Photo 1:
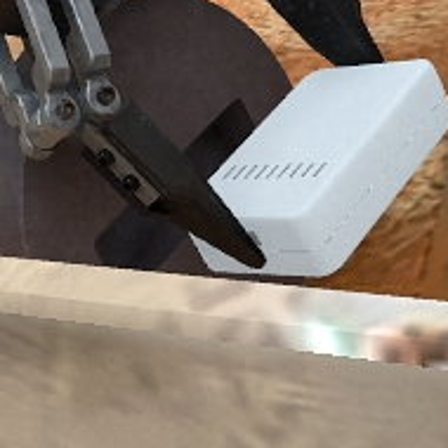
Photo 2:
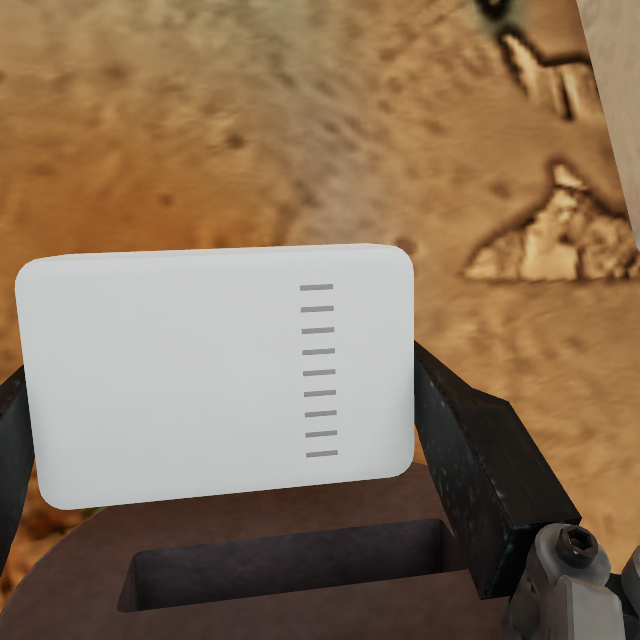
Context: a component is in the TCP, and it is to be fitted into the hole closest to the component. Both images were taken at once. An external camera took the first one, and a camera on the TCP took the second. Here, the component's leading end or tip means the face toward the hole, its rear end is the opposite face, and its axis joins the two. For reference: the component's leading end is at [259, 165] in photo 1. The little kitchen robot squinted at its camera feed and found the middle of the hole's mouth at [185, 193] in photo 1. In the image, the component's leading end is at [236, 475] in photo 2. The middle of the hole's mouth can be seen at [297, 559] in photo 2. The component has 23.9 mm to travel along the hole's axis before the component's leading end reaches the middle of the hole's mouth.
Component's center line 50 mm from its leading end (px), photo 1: [383, 161]
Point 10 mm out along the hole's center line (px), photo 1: [206, 192]
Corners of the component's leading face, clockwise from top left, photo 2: [77, 471], [382, 443], [408, 479], [49, 515]
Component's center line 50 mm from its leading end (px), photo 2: [224, 258]
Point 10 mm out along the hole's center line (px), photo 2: [295, 522]
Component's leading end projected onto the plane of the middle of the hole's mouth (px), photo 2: [243, 568]
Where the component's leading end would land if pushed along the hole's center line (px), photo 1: [207, 168]
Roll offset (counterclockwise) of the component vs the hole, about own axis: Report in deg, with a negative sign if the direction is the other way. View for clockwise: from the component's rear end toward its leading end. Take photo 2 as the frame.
1
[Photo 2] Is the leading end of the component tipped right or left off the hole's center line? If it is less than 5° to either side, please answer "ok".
ok
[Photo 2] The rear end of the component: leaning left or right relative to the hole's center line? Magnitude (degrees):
Right, 1°
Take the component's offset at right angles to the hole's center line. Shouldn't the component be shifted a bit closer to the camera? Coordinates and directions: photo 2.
No
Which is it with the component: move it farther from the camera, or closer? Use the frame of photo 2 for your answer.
Move it farther from the camera, 1.0 mm.
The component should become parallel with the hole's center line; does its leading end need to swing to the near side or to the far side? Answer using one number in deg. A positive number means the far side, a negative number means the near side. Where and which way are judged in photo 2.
1
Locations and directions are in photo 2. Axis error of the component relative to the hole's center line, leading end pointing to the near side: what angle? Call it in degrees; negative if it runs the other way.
1
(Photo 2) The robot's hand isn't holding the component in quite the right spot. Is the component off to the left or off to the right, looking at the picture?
It's off to the left.
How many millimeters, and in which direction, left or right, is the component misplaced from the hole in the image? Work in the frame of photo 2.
13.0 mm, left
